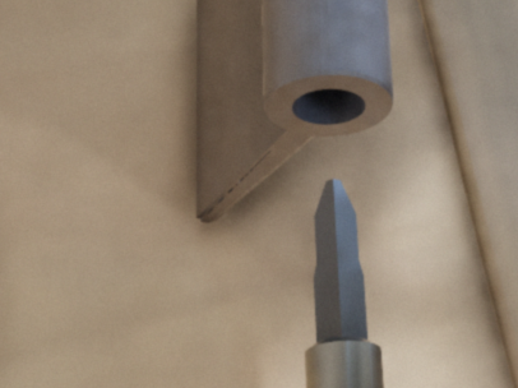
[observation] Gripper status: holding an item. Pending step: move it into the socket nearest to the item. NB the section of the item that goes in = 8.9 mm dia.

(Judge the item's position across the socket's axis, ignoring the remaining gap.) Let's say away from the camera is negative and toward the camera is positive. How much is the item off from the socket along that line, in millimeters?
+8 mm

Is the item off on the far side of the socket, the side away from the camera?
No

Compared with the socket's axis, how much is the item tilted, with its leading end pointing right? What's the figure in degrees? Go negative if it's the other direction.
-1
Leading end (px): (333, 182)
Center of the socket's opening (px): (328, 107)
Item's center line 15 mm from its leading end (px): (339, 297)
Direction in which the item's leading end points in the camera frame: [-0.05, -0.95, 0.32]
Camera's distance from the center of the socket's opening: 14.1 cm

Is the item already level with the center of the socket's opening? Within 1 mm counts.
No
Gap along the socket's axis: 14 mm
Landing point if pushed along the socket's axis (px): (329, 77)
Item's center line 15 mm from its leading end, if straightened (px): (338, 298)
